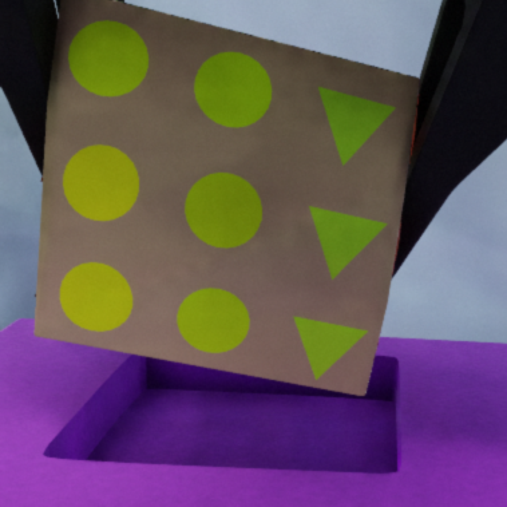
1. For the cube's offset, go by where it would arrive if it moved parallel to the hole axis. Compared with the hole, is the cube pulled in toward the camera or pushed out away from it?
Pushed out
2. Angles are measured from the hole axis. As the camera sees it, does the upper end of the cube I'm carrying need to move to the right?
No
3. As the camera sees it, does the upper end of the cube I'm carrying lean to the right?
Yes
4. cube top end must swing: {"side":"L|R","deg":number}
{"side":"L","deg":10}
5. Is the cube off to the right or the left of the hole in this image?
The left
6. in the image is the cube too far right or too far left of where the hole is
too far left
